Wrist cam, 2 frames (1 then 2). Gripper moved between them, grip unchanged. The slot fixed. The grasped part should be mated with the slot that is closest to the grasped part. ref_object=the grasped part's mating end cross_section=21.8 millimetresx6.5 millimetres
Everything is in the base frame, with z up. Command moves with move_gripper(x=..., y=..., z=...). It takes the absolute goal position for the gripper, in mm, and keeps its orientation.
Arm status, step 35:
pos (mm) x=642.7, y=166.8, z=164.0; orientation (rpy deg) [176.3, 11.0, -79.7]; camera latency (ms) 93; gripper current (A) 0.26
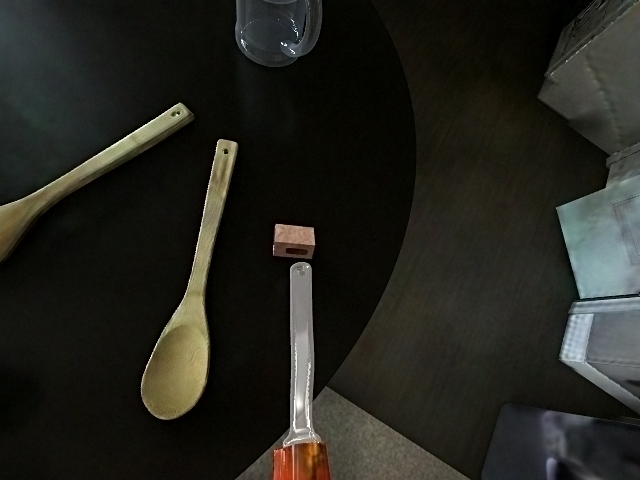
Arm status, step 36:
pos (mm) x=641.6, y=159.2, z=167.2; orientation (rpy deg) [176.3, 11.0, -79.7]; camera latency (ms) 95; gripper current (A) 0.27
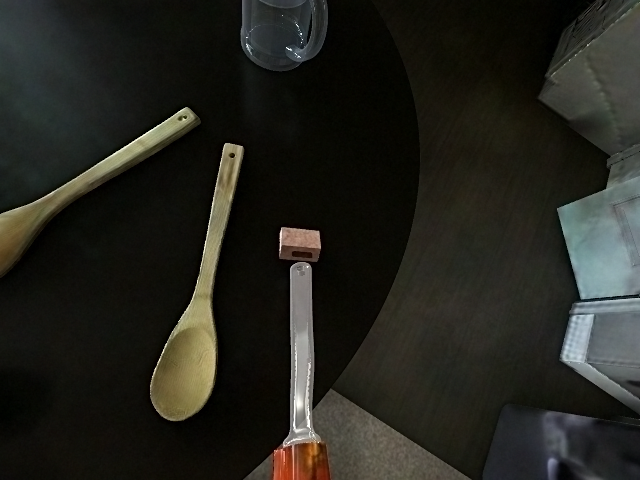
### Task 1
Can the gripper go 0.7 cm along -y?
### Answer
move_gripper(x=641.6, y=152.2, z=167.2)
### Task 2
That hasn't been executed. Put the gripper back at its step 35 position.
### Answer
move_gripper(x=642.7, y=166.8, z=164.0)
